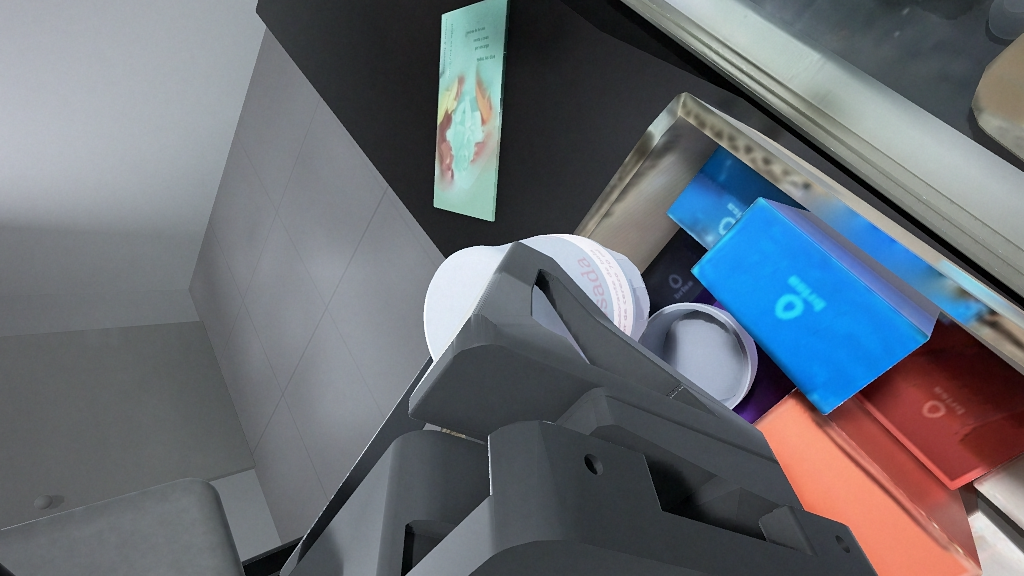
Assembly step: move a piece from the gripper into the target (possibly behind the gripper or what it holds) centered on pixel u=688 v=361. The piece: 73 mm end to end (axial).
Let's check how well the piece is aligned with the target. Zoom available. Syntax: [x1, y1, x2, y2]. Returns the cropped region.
[450, 110, 870, 530]
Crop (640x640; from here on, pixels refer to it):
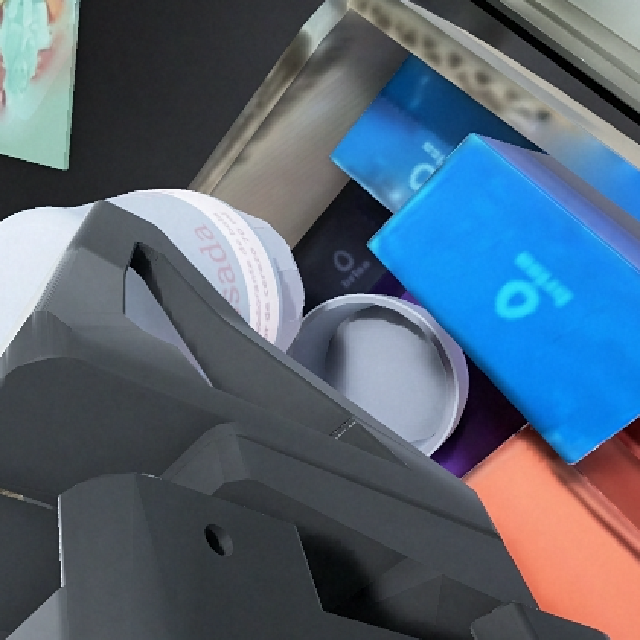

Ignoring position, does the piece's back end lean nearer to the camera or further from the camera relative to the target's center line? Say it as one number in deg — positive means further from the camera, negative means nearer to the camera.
-1.8

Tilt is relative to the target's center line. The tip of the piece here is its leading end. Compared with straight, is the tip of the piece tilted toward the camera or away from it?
The tip is tilted 1.8° away from the camera.

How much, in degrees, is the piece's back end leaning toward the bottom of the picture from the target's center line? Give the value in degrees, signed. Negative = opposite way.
1.9

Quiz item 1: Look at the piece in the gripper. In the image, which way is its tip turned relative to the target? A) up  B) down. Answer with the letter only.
A

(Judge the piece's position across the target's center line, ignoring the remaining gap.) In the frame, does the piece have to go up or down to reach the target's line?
It has to go down in the frame.

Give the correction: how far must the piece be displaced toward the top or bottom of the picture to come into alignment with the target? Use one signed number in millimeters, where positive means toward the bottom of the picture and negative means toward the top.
+32.7 mm

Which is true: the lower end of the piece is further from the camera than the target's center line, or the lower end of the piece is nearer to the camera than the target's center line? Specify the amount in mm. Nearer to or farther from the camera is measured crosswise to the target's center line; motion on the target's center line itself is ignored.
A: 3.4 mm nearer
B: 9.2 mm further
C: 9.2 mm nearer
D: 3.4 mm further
B

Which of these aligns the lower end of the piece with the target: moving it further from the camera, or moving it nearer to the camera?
Nearer
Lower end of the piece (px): x=222, y=294
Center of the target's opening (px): x=363, y=382
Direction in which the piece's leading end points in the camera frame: [0.63, -0.06, 0.78]
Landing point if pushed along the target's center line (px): x=306, y=284
